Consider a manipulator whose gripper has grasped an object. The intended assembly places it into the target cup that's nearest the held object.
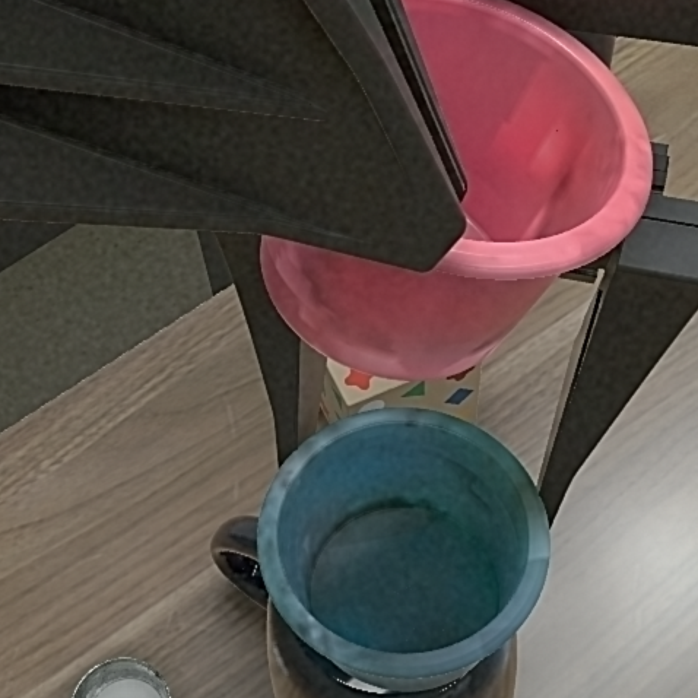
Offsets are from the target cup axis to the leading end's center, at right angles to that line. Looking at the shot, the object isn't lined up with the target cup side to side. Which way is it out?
Left
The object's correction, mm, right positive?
1.6 mm
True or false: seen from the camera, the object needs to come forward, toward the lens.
True
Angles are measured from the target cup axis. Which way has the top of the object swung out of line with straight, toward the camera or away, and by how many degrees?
Away from the camera, 4°
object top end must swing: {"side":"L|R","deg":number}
{"side":"L","deg":16}
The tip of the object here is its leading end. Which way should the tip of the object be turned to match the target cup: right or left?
Right
